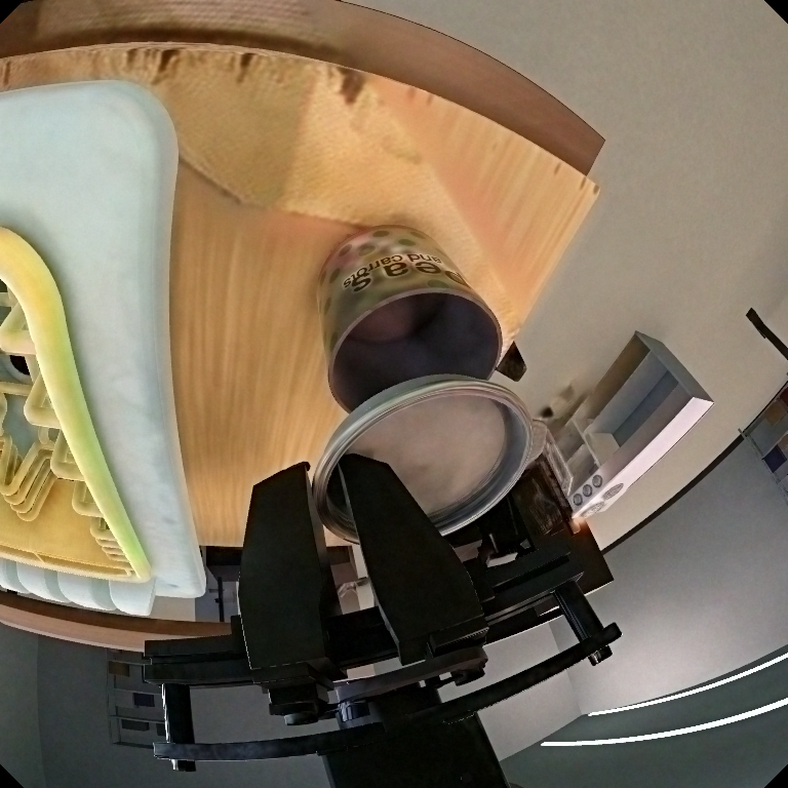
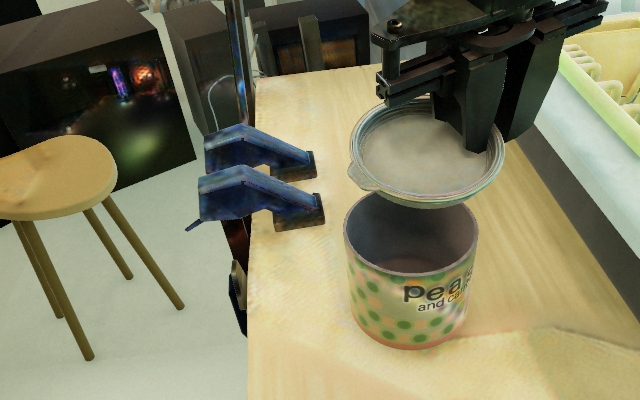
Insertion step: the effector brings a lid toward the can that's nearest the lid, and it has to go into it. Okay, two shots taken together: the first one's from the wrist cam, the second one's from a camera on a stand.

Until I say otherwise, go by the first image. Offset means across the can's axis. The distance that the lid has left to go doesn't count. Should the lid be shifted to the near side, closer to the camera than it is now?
Yes
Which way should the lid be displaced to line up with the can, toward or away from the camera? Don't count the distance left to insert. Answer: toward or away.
toward
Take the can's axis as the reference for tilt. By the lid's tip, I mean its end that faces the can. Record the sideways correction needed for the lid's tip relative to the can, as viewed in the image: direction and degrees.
Right, 6.0°
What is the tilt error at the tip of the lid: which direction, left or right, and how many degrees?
Left, 6.0°
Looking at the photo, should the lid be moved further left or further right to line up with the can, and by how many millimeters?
Further right, 9 mm
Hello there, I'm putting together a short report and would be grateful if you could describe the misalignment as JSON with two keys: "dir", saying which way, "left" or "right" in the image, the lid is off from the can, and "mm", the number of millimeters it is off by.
{"dir": "left", "mm": 9}
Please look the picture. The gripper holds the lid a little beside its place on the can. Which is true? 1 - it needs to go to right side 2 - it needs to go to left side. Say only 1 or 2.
1
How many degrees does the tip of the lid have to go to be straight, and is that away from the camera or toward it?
8.1°, toward the camera
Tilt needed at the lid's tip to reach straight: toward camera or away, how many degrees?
Toward, 8.1°
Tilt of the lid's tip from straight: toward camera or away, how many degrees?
Away, 8.1°
